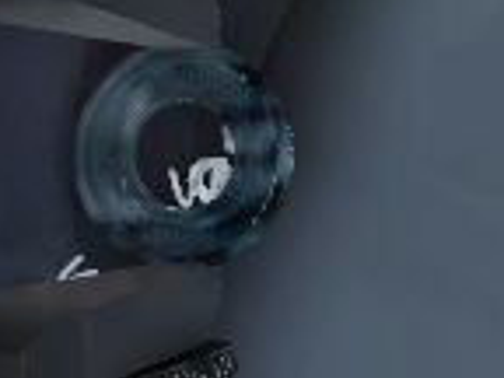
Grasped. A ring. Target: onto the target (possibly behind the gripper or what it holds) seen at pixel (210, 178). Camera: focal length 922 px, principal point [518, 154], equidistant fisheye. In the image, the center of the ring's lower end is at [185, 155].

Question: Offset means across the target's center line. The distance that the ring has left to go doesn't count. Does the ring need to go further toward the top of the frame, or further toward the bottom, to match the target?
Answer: Further toward the bottom
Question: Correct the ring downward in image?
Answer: Yes
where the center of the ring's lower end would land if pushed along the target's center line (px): [188, 155]
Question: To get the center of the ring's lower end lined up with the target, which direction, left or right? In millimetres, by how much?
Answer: right, 5.1 mm
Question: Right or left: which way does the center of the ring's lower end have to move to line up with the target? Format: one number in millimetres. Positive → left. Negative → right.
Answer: -5.1
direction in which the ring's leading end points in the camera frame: [-0.13, 0.02, 0.99]
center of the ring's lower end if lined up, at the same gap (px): [209, 178]
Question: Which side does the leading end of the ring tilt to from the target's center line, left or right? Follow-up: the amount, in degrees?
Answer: Hard to tell from this view: probably between 11° left and 20° right. A closer look or another angle would help.
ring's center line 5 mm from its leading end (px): [180, 155]
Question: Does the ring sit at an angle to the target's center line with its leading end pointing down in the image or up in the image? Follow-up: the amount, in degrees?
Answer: Hard to tell from this view: somewhere between 15° up and 15° down. A closer look or another angle would help.
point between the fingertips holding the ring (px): [208, 155]
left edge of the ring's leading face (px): [82, 155]
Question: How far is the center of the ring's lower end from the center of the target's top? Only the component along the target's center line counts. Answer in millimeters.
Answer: Can't tell exactly when looking along the axis: roughly 0 to 21 mm. A side view would help.
